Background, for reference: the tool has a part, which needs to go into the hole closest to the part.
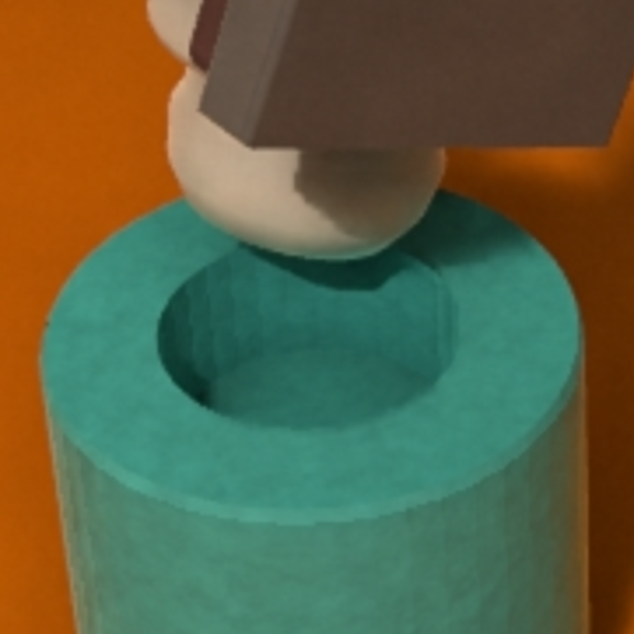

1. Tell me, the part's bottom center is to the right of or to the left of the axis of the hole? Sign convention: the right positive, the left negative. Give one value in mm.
-0.5
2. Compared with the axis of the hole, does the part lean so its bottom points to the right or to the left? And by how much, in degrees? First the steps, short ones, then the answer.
Bottom at (287,210)
10 mm back along its center line: (336,16)
If it were straight, that would be at (273,33)
The difference has a component of 64.5 px to the right
At about 21.96 px/mm, that's 64.5 / 21.96 = 2.9 mm
Its tail end leans asin(2.9 / 10) = 17° that way, so its bottom points to the left
Answer: 17 deg left
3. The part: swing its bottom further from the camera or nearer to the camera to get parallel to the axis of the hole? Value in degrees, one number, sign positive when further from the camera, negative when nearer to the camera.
12
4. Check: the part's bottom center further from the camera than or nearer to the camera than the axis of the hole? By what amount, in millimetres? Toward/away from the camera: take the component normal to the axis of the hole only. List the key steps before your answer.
Bottom at (287,210), hole at (308,328)
Gap along the axis ≈ 2.4 mm
Pushed straight in, it lands at (291,250)
Its miss has a component of 78.8 px further from the camera
Scale that way ≈ 13.24 px/mm
Offset = 78.8 / 13.24 = 6.0 mm
Answer: 6.0 mm further
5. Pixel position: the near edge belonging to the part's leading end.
(300,266)
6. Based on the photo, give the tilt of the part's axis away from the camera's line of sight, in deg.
67
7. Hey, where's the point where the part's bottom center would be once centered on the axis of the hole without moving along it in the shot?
(305,287)
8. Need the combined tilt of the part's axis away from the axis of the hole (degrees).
21
